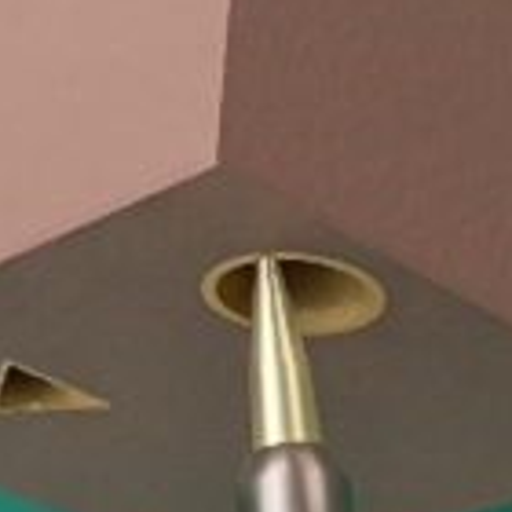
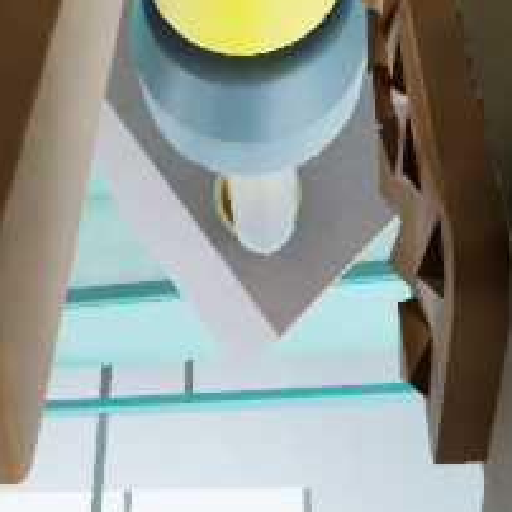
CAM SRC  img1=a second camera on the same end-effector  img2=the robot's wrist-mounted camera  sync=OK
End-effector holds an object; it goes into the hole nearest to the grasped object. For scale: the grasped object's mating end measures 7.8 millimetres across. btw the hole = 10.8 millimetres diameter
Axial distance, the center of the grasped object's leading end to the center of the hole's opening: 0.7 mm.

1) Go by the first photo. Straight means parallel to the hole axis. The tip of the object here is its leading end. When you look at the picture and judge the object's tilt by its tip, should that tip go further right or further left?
The tip should go further right.
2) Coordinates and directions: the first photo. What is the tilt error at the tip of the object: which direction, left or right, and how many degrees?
Left, 10°
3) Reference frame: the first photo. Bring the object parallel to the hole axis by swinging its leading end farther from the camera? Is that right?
yes
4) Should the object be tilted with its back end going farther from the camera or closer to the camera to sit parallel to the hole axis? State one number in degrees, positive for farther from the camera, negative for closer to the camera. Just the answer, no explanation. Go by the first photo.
-3
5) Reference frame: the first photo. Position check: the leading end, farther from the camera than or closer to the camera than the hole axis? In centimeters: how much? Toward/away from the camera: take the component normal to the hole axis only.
closer, 0.72 cm
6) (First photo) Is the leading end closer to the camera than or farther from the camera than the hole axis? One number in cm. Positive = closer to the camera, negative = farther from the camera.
0.72
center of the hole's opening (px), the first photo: [293, 295]
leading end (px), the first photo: [265, 253]
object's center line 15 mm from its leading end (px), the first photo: [290, 471]
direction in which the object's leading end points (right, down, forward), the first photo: [-0.11, -0.98, 0.15]
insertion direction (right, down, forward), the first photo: [0.06, -0.97, 0.22]
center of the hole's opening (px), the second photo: [257, 192]
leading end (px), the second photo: [266, 249]
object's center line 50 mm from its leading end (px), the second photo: [258, 134]
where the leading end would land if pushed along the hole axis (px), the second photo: [265, 250]
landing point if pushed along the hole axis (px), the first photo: [266, 244]
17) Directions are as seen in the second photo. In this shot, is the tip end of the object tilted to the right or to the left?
It's tilted to the right.
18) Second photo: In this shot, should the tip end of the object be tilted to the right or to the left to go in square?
It should be tilted to the left.
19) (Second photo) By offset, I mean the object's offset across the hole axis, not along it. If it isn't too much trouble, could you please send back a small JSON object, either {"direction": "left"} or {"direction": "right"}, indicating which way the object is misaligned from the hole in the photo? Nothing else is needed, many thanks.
{"direction": "right"}
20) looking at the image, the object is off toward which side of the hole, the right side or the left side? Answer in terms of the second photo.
the right side
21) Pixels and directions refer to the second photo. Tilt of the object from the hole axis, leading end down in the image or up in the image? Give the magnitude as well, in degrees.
down, 4°
